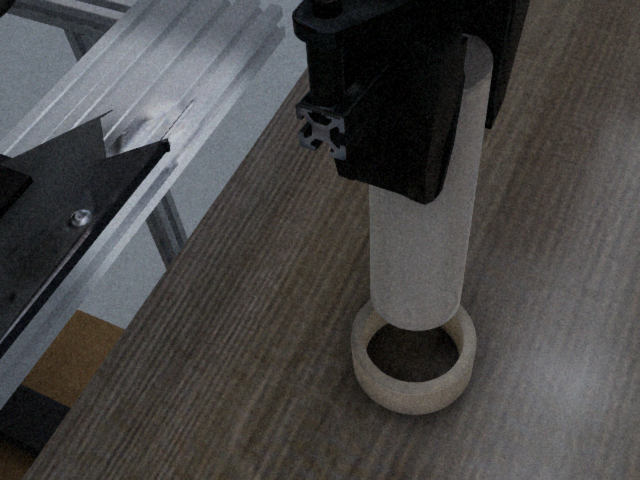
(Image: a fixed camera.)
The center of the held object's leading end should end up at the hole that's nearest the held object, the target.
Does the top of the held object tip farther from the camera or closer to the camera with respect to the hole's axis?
Farther
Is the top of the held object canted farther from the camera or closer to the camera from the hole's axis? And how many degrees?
Farther, 5°
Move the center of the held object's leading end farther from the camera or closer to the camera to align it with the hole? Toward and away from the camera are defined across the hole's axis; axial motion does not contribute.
Closer
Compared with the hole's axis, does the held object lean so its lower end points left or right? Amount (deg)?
0°
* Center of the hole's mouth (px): [413, 336]
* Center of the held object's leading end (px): [415, 294]
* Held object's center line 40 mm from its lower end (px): [420, 210]
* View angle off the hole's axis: 29°
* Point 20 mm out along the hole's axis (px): [414, 304]
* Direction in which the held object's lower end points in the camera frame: [0.06, 0.67, 0.74]
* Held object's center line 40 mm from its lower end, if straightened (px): [419, 219]
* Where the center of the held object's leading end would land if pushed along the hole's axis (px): [414, 306]
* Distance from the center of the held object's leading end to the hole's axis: 11.6 mm
